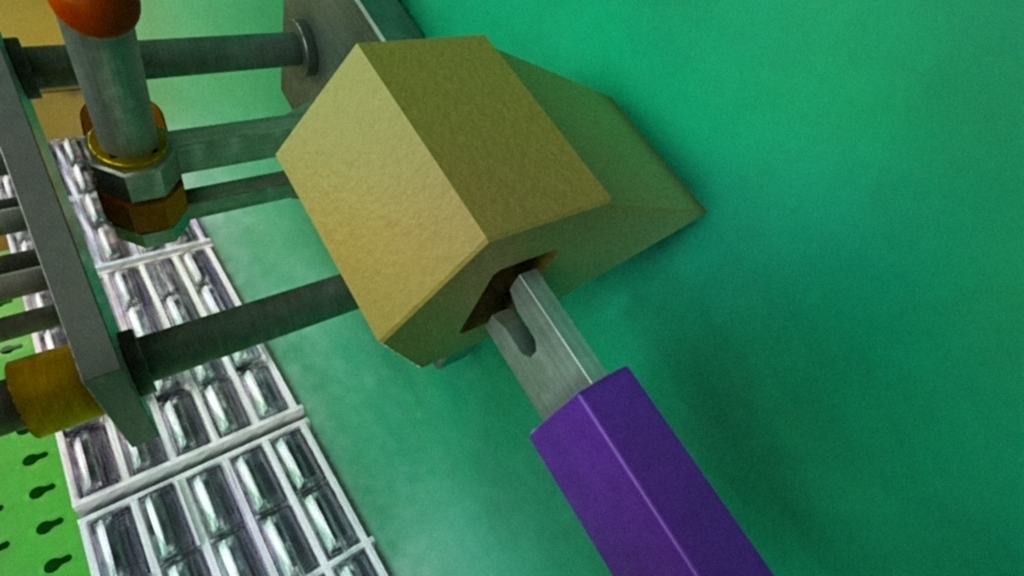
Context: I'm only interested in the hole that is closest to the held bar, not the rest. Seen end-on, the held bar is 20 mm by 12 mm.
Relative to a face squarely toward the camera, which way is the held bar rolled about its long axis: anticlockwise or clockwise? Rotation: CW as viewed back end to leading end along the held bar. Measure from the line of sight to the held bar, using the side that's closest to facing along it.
clockwise
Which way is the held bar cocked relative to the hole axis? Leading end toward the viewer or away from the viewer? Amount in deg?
away, 1 degree
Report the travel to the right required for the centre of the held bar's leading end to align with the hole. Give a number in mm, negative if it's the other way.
0.2
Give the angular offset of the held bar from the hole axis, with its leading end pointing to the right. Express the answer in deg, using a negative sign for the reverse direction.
0
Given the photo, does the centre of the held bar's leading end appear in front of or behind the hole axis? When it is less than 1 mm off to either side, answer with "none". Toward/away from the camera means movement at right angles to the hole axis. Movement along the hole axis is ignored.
none
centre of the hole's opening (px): [506, 293]
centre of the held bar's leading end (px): [508, 298]
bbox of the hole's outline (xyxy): [457, 247, 561, 335]
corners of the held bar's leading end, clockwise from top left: [518, 273], [536, 267], [500, 319], [483, 326]
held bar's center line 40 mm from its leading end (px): [643, 505]
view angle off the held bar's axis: 73 degrees
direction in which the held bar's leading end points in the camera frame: [-0.52, -0.79, 0.31]
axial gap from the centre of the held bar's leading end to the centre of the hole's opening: 1.1 mm
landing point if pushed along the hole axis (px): [505, 293]
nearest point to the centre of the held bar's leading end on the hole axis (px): [509, 298]
